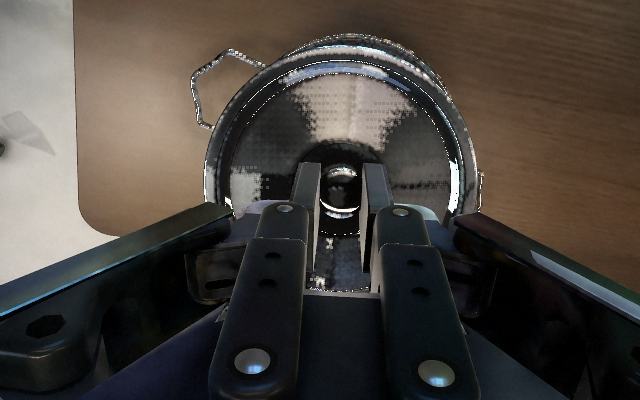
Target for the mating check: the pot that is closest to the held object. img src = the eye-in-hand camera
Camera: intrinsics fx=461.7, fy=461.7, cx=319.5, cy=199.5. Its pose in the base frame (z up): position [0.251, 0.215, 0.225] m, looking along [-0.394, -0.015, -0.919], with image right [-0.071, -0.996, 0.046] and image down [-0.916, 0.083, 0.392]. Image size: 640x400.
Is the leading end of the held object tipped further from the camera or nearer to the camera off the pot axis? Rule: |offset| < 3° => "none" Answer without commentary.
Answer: further
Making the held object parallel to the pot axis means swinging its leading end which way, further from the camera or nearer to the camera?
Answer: nearer
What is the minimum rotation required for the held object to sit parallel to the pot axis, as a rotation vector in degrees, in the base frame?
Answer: [2, -12, 0]
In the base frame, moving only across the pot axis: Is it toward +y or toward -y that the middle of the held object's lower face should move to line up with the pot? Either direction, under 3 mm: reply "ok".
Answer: -y
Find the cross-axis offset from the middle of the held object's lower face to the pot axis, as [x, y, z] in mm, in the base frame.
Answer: [0.3, -7.0, 0.0]
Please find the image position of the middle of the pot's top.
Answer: x=348, y=153
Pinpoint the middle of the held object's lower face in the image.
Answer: x=340, y=187
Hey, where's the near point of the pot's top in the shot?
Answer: x=315, y=38
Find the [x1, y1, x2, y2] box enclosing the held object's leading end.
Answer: [204, 45, 475, 313]
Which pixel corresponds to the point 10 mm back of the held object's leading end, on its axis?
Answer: x=341, y=192
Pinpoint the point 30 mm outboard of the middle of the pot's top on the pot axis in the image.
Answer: x=356, y=177
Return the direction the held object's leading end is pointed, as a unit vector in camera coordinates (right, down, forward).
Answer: [0.01, -0.20, 0.98]
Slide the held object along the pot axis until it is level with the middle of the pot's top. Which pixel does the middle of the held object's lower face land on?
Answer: x=332, y=155
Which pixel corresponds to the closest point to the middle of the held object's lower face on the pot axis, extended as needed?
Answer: x=359, y=185
